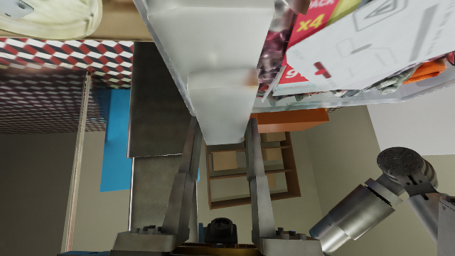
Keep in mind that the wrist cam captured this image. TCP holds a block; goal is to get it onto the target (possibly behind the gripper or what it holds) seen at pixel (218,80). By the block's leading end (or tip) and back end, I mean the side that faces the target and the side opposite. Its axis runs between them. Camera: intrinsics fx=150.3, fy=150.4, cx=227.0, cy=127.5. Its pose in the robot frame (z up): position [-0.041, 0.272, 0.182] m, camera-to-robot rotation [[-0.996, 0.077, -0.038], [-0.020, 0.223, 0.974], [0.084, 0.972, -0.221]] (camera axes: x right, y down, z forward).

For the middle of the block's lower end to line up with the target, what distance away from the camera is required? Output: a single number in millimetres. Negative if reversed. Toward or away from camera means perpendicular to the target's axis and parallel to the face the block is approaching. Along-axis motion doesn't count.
-30.1

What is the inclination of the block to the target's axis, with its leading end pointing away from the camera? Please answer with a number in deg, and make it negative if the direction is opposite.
12.0

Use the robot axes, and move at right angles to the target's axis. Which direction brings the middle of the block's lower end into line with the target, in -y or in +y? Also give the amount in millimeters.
-y, 30.1 mm

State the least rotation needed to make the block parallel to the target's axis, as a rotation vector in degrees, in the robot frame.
[-12, -1, 0]

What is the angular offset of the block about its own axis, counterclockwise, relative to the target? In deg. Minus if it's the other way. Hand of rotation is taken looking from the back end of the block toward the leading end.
-1.2

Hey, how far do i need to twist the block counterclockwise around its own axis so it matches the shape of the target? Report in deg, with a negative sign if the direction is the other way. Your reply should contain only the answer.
1.2

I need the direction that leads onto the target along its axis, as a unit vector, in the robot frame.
[0.00, 0.00, -1.00]

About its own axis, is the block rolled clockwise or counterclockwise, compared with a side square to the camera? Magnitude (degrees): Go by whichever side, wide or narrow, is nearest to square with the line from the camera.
clockwise, 1.6 degrees

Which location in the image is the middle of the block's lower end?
(223, 112)

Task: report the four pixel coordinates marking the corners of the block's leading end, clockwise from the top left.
(187, 71), (258, 68), (241, 133), (206, 135)

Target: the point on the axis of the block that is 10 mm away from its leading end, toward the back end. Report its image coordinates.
(224, 124)

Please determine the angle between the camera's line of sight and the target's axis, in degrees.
59.4 degrees

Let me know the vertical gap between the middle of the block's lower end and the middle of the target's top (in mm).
9.7 mm

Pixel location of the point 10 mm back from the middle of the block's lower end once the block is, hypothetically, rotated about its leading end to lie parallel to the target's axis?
(224, 125)

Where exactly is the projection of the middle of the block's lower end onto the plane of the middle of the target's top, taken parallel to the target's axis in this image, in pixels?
(222, 100)
